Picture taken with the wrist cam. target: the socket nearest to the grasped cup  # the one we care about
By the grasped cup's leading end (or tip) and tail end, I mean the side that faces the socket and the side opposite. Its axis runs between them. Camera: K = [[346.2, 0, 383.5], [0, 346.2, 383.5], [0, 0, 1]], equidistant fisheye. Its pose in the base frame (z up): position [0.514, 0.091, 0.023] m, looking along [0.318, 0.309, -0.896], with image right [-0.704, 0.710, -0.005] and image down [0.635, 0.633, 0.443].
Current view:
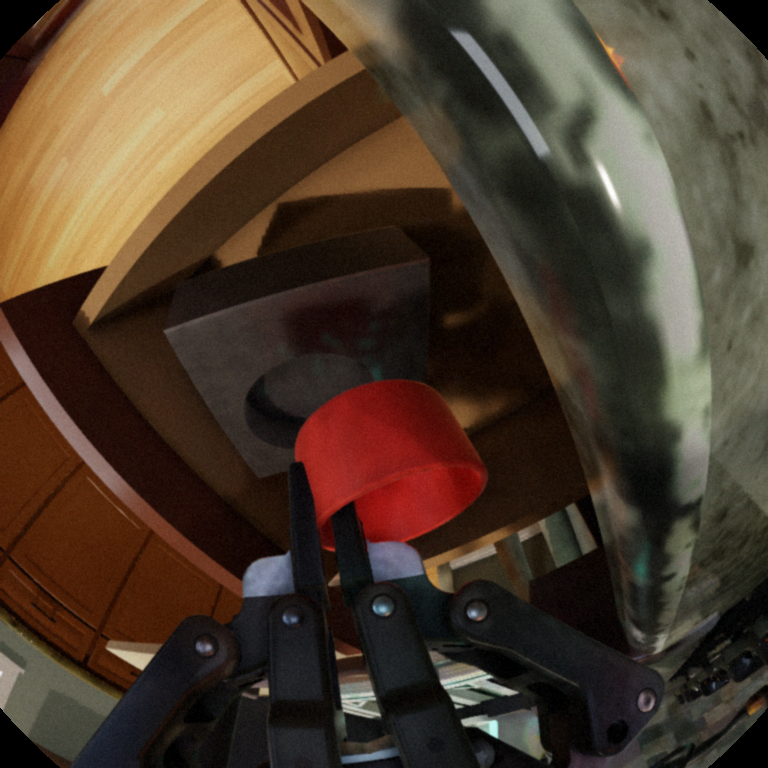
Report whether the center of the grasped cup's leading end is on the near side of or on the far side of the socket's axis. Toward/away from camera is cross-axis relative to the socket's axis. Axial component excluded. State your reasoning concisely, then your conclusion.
Leading end at (371, 432), socket at (312, 407)
Gap along the axis ≈ 30.8 mm
Pushed straight in, it lands at (347, 370)
Its miss has a component of 25.5 px to the near side
Scale that way ≈ 1.72 px/mm
Offset = 25.5 / 1.72 = 14.8 mm
Answer: near side
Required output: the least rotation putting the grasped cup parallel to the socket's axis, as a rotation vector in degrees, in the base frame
[0, 0, 0]
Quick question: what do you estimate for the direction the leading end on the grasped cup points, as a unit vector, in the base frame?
[-0.01, -0.46, -0.89]
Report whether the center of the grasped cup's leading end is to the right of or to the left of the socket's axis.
right
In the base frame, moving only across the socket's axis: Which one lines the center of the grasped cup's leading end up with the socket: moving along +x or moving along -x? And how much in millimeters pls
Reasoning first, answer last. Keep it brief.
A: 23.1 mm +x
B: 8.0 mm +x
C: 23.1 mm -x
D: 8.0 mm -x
Move right ≈ -17.8 mm, along [-0.80, 0.53, -0.27]
Move to the far side ≈ 14.8 mm, along [0.60, 0.71, -0.37]
x: -17.8 × -0.8 + 14.8 × 0.6 = 23.1 mm
Answer: A
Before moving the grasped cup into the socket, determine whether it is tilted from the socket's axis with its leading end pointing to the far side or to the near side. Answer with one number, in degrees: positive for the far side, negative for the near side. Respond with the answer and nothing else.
0
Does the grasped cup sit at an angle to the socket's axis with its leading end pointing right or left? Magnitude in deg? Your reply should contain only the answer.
0°
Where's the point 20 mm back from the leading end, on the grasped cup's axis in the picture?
(391, 484)
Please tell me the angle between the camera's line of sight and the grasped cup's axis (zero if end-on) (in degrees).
56°
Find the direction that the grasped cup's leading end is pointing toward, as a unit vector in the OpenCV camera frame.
[-0.32, -0.69, 0.65]
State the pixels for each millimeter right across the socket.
2.4
